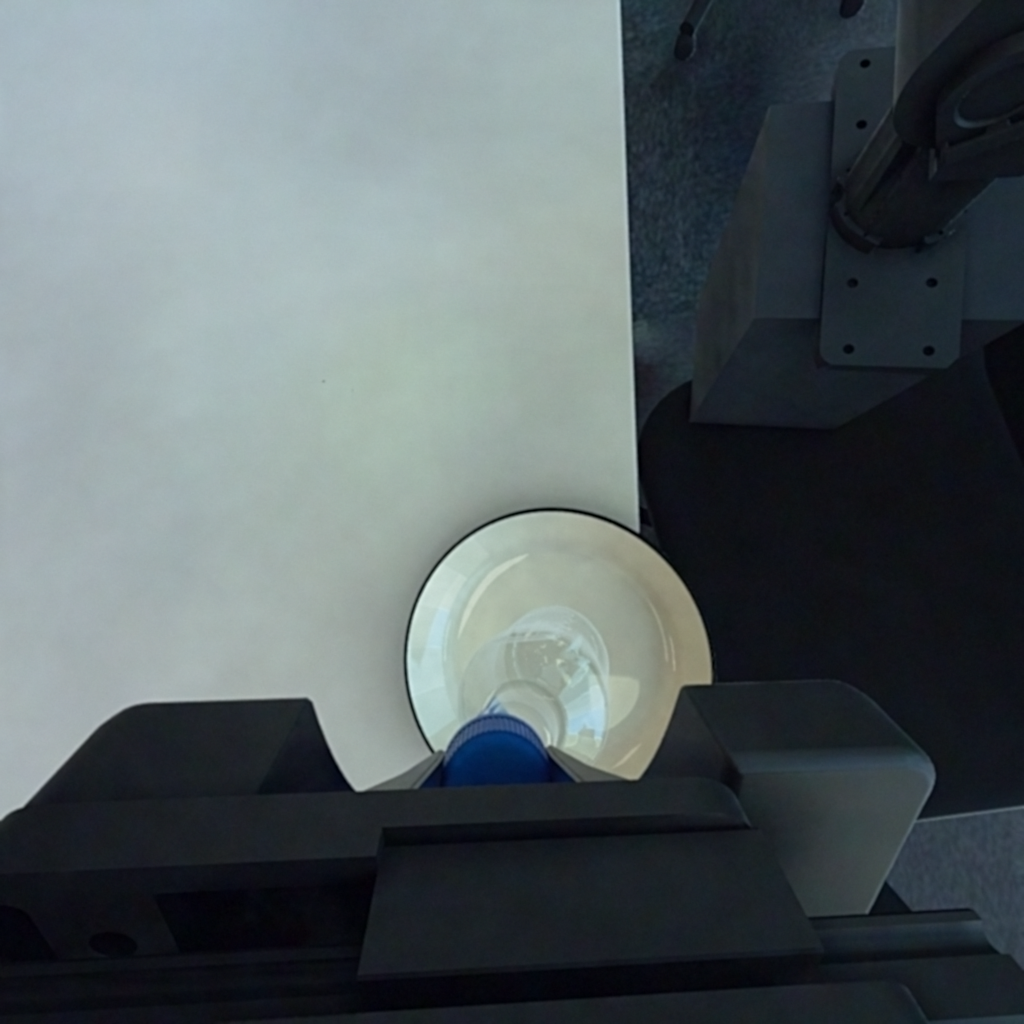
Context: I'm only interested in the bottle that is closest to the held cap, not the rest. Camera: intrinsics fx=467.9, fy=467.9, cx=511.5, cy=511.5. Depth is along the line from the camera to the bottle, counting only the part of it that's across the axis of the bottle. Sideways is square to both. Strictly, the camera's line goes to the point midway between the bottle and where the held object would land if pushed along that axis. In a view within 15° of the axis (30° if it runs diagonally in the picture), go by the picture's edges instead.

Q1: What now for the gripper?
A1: Swing the held cap's tail end 12° left and 8° away from the camera, pivoting on its leading end. Shift the held cap 1.5 mm right and 3.0 mm toward the camera. Then push it straight on.
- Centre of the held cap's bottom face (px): [495, 767]
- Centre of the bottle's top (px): [513, 742]
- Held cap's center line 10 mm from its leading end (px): [496, 782]
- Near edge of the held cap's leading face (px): [519, 717]
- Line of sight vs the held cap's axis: 22°
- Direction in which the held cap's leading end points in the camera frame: [-0.05, 0.12, 0.99]
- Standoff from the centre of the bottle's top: 14.2 mm
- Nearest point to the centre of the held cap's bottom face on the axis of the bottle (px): [504, 760]
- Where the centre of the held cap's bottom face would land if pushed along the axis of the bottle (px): [505, 748]
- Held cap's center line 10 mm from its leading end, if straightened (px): [487, 782]
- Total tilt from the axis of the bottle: 14°
